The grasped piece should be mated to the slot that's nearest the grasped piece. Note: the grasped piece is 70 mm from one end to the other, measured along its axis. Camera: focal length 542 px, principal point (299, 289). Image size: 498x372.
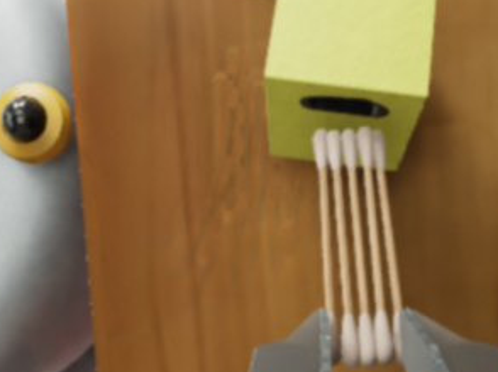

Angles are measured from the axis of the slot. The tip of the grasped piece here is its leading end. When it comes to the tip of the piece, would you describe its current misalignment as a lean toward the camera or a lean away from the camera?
Away
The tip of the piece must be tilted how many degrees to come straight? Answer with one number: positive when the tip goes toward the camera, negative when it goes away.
+8°
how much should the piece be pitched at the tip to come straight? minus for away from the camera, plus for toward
+8°
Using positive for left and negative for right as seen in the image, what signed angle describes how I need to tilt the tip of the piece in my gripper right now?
-9°
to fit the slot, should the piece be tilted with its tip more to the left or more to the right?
right
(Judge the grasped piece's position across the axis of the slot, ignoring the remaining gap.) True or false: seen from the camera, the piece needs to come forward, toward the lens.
True
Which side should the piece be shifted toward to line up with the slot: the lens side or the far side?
the lens side
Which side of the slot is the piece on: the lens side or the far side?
the far side
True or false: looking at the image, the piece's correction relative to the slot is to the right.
False
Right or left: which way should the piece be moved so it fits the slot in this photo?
left
